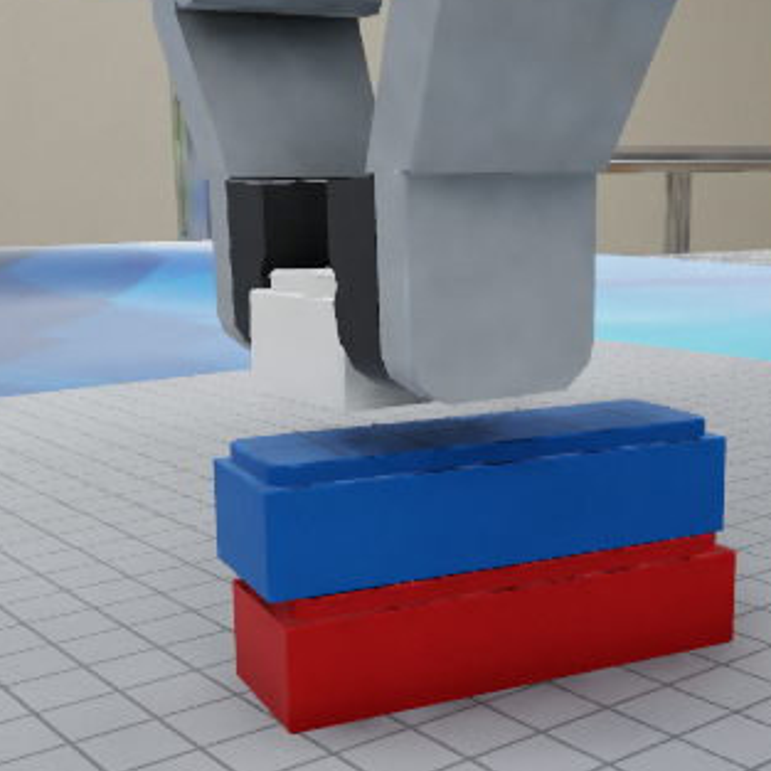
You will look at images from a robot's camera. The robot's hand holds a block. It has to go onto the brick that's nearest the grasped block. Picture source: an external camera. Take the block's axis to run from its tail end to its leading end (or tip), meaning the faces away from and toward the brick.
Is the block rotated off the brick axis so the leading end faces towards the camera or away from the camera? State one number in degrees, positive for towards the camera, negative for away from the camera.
1

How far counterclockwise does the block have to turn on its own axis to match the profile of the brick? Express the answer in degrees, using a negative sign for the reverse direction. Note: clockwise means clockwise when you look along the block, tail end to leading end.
-13

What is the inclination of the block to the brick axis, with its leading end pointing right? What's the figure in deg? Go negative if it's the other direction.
-1

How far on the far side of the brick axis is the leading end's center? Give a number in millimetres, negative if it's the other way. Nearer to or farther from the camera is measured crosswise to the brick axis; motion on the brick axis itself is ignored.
3

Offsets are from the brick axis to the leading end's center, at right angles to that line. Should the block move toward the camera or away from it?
toward
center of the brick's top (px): [476, 426]
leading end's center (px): [399, 390]
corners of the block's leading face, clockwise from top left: [250, 390], [443, 371], [544, 389], [344, 412]
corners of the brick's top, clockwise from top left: [222, 436], [634, 396], [715, 416], [270, 465]
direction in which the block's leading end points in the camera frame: [-0.01, 0.98, 0.21]

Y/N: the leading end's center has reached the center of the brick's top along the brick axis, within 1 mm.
no
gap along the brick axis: 3 mm
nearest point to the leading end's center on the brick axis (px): [476, 393]
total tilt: 1°
